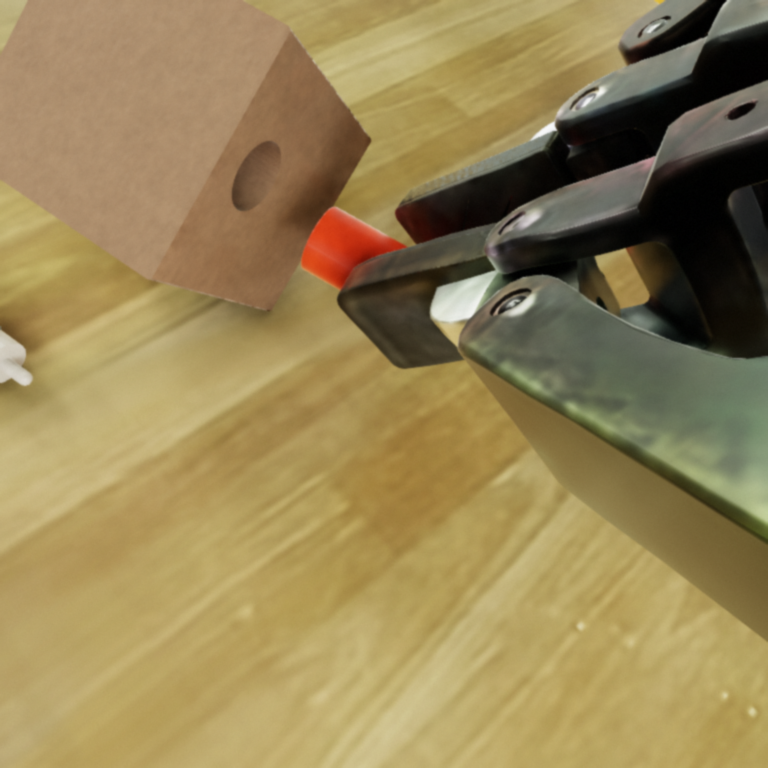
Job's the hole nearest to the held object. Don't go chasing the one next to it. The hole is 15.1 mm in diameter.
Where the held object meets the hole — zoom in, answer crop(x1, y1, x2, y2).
crop(200, 70, 430, 300)
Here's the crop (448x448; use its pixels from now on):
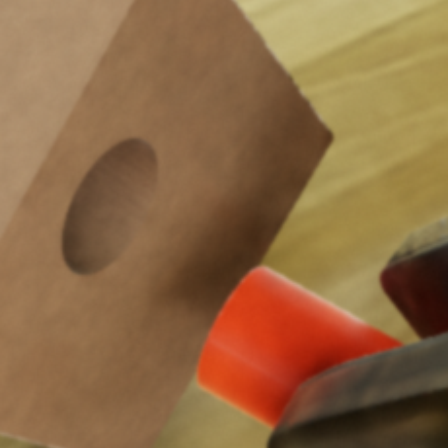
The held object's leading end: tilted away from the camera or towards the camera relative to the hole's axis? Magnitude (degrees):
Towards, 8.2 deg
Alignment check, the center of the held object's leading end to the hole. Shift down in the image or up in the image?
Up
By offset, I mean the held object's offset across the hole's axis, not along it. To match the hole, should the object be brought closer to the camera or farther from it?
Closer
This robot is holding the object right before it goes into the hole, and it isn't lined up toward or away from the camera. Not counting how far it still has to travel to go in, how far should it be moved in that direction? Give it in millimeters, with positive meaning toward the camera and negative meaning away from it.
+8 mm
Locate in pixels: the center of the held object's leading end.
[231, 326]
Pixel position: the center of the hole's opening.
[111, 208]
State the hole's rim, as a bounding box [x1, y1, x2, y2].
[62, 138, 157, 274]
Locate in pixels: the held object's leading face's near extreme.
[215, 317]
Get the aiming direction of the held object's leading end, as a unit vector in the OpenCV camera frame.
[-0.86, -0.50, 0.06]
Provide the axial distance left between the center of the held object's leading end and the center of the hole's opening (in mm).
15 mm
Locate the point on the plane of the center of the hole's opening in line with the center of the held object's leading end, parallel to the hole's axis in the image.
[123, 259]
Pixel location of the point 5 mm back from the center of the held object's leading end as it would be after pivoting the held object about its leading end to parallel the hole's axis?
[269, 350]
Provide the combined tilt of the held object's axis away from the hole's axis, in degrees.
8.5 deg
